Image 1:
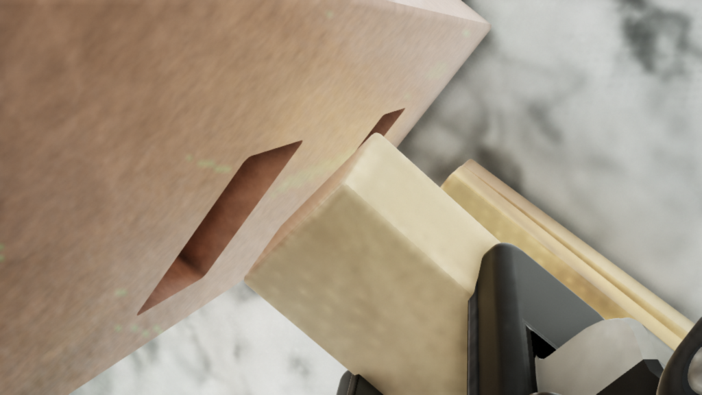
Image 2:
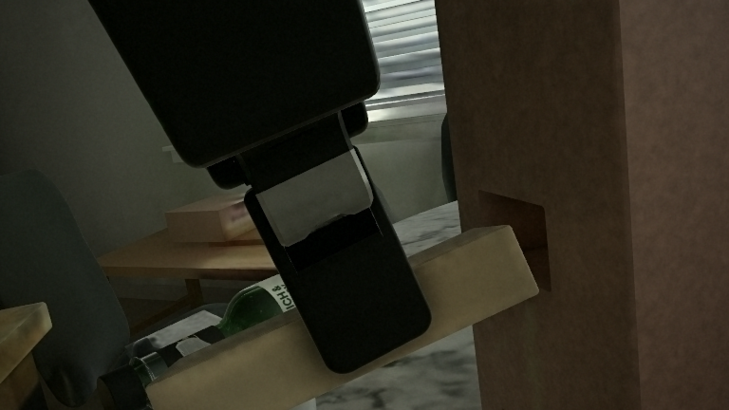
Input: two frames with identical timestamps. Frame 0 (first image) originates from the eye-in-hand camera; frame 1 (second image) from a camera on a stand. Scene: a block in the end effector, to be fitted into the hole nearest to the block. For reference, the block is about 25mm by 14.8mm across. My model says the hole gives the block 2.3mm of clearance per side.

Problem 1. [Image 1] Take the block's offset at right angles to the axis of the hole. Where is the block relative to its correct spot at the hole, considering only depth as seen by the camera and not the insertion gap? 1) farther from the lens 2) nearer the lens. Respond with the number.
2

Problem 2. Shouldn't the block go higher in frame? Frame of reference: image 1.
No

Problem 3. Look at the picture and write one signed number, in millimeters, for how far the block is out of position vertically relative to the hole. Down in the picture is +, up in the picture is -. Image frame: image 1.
-10.0 mm

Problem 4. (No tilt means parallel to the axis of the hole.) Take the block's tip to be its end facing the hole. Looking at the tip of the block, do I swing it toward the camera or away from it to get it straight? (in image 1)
Away
